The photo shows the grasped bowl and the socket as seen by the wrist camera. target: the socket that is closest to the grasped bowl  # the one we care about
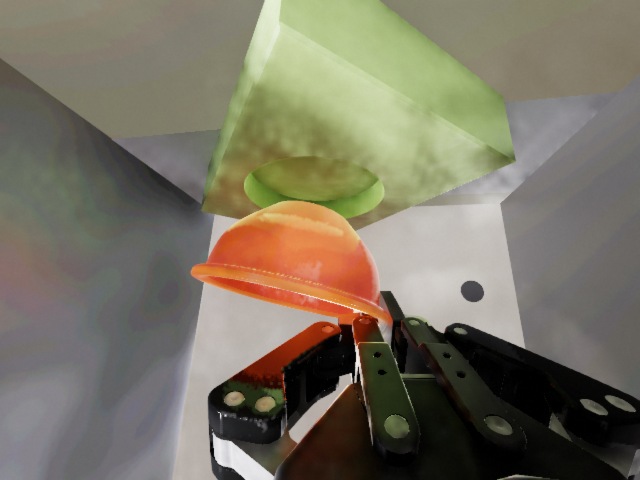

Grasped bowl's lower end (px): (310, 219)
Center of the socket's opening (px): (314, 196)
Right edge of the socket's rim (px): (381, 199)
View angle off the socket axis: 64 degrees
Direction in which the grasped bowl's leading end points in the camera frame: [0.22, -0.92, 0.32]
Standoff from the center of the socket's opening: 8.8 mm
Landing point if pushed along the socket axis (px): (311, 206)
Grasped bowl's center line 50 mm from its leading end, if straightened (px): (306, 300)

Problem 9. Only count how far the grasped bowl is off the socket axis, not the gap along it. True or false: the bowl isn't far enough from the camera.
False

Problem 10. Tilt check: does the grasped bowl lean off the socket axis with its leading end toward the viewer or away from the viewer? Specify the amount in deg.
Away, 1 degree

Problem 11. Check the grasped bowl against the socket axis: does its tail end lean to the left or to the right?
Left

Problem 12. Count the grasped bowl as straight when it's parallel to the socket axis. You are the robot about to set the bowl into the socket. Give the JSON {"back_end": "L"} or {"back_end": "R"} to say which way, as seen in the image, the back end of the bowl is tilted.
{"back_end": "L"}

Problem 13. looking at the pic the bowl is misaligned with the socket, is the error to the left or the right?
to the left
